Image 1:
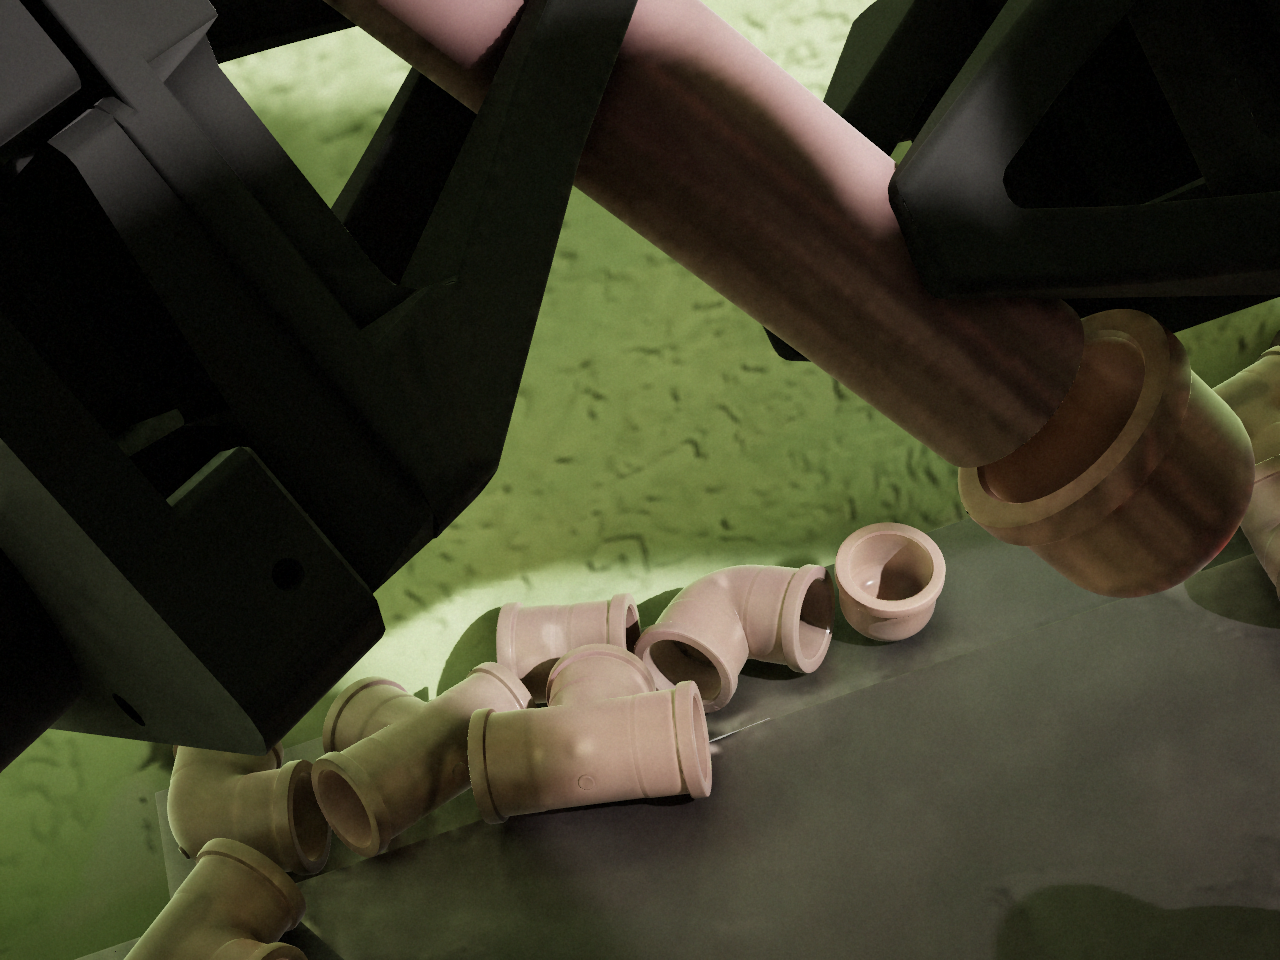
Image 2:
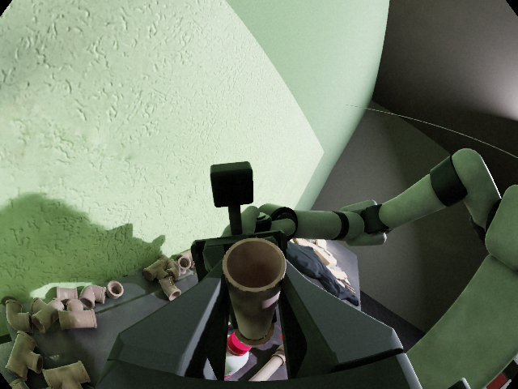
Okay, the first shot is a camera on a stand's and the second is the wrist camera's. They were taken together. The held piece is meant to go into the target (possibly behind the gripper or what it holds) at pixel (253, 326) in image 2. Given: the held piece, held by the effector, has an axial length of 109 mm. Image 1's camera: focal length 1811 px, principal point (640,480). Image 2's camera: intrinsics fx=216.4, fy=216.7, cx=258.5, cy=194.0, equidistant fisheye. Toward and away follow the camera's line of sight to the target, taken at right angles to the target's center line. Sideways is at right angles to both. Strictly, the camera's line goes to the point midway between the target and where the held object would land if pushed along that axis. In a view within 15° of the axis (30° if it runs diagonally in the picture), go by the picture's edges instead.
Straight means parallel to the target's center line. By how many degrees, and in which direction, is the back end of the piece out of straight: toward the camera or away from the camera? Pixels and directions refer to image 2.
3°, toward the camera
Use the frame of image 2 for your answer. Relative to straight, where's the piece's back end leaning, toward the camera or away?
It's leaning toward the camera.
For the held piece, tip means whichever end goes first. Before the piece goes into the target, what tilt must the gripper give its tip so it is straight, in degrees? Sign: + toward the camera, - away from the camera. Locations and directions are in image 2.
+3°
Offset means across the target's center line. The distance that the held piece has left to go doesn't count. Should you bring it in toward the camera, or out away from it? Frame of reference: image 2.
Out away from it
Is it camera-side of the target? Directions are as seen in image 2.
Yes.
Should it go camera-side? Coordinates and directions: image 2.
No.
